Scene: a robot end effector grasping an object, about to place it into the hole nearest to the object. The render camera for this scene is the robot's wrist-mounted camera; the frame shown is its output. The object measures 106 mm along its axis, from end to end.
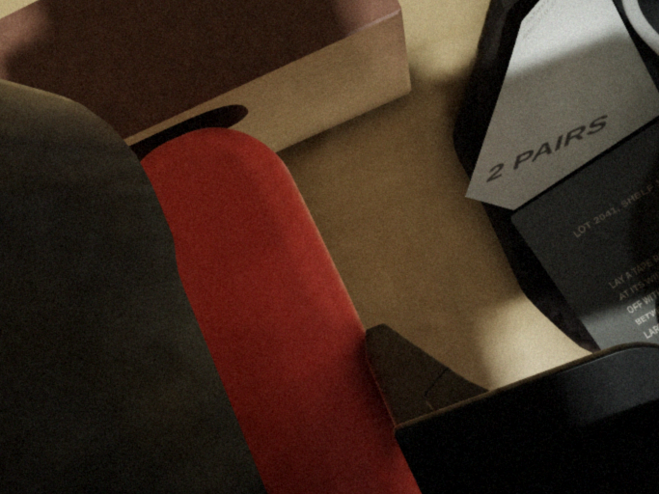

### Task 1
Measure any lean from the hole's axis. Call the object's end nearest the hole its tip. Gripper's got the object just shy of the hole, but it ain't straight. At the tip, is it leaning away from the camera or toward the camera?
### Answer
Away

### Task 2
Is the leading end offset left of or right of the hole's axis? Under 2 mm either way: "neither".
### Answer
right

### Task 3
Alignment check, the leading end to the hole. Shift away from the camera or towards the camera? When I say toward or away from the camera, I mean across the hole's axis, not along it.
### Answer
away

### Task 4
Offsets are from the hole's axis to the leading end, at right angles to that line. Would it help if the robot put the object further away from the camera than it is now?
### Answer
Yes

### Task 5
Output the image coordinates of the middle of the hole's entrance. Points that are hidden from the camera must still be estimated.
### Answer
(172,140)

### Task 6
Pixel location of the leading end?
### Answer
(184,139)

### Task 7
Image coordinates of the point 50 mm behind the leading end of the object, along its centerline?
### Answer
(272,377)

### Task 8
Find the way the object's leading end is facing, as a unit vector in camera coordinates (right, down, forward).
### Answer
[-0.36, -0.92, 0.15]

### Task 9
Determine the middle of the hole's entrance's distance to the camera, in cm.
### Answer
18.5 cm

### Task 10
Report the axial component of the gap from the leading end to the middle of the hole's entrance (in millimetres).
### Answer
6 mm

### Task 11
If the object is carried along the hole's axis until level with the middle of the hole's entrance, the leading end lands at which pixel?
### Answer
(173,112)

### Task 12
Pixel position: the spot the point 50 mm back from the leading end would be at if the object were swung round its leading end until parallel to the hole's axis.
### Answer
(279,374)
